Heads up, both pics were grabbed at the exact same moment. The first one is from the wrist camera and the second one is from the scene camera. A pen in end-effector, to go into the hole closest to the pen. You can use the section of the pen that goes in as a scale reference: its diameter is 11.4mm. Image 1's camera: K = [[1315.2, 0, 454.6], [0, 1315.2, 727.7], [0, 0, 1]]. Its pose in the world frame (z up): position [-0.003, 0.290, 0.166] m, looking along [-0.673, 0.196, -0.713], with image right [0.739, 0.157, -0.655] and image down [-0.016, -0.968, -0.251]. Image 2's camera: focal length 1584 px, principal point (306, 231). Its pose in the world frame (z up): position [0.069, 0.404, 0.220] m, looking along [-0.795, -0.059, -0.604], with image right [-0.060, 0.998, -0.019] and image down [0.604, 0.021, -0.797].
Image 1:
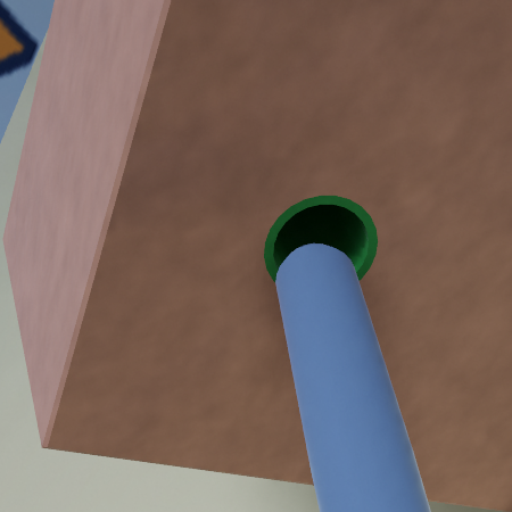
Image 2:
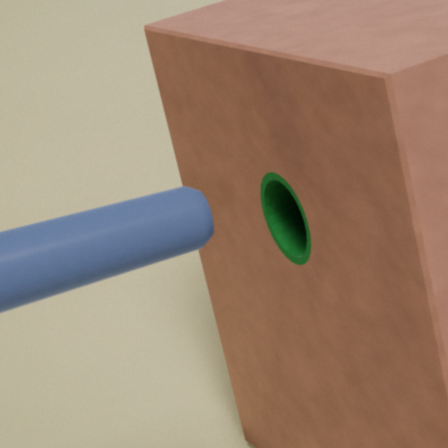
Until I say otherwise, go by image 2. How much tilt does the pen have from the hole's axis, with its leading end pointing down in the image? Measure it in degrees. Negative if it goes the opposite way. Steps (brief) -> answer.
Leading end at (203, 214)
20 mm back along its center line: (80, 249)
If it were straight, that would be at (85, 258)
The difference has a component of 10.1 px up in the image
At about 6.74 px/mm, that's 10.1 / 6.74 = 1.5 mm
Its rear end leans asin(1.5 / 20) = 4° that way, so its leading end points down in the image
Final answer: 4

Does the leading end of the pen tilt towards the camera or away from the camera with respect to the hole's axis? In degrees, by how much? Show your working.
Leading end at (203, 214)
20 mm back along its center line: (80, 249)
If it were straight, that would be at (85, 258)
The difference has a component of 2.0 px away from the camera
At about 1.91 px/mm, that's 2.0 / 1.91 = 1.0 mm
Its rear end leans asin(1.0 / 20) = 3° that way, so its leading end points towards the camera
Final answer: towards, 3°

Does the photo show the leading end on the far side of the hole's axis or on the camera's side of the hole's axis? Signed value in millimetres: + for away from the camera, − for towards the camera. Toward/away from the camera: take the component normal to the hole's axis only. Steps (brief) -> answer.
Image 2: leading end at (203, 214), hole at (285, 218)
Image 1: leading end at (313, 269), hole at (321, 248)
Let g be the gap along the axis, d the offset away from image 2's camera, and s the offset downward in image 2
s ≈ -5.2 mm
In image 2 it looks 11.4 mm out along the axis: 0.92 g + 0.4 d = 11.4
In image 1 it looks 1.8 mm out along the axis: 0.59 g + 0.75 d + 0.3 s = 1.8
Solving: g = 15.9 mm, d = -8.0 mm
Final answer: -8.0
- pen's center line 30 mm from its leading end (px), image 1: (356, 440)
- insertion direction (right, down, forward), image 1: [-0.30, -0.78, 0.55]
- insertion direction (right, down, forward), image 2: [0.85, -0.33, 0.41]
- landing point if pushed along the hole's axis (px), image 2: (292, 180)
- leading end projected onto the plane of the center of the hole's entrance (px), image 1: (284, 197)

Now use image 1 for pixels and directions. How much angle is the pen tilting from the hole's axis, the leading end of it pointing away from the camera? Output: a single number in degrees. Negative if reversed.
-1

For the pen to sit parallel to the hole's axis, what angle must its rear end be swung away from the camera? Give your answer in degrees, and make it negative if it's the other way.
-1

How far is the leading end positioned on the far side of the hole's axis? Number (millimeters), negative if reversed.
-9.4

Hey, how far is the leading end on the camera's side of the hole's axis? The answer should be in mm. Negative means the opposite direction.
9.4
